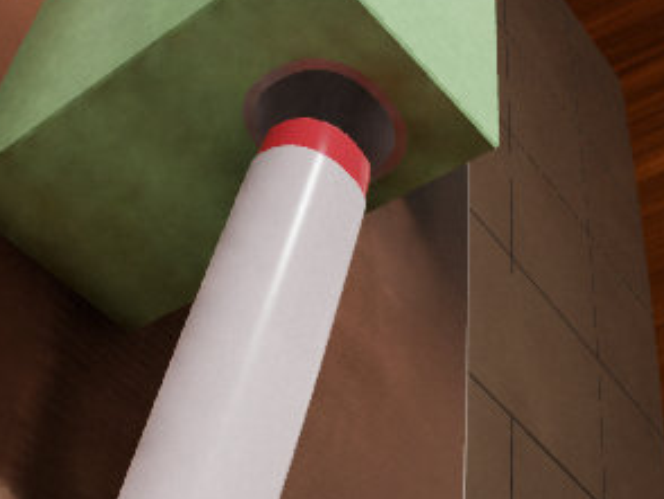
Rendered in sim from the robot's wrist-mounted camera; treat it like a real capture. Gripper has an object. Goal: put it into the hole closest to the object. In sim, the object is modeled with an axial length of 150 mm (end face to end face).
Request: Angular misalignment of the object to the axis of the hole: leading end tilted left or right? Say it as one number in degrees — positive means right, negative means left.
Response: 7.5
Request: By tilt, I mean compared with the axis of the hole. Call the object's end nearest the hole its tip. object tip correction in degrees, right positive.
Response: -7.5
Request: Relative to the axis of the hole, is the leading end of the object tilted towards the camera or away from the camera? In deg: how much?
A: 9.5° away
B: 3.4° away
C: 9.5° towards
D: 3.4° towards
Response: C
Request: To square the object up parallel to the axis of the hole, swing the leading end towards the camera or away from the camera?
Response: away
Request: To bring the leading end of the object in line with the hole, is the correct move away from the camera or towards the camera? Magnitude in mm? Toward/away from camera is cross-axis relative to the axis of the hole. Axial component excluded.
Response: 1.6 mm away
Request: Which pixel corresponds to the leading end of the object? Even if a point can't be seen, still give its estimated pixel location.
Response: (319, 152)
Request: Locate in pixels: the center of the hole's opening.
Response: (325, 127)
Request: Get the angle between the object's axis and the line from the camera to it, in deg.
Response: 52.3
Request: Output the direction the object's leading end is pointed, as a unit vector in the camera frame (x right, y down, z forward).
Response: [0.29, -0.77, 0.57]
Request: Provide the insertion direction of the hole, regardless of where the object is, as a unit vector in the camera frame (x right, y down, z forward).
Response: [0.15, -0.69, 0.71]
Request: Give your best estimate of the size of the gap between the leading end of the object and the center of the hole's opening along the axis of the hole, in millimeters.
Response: 6.8
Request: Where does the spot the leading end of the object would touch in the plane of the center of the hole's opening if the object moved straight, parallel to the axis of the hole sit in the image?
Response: (325, 118)
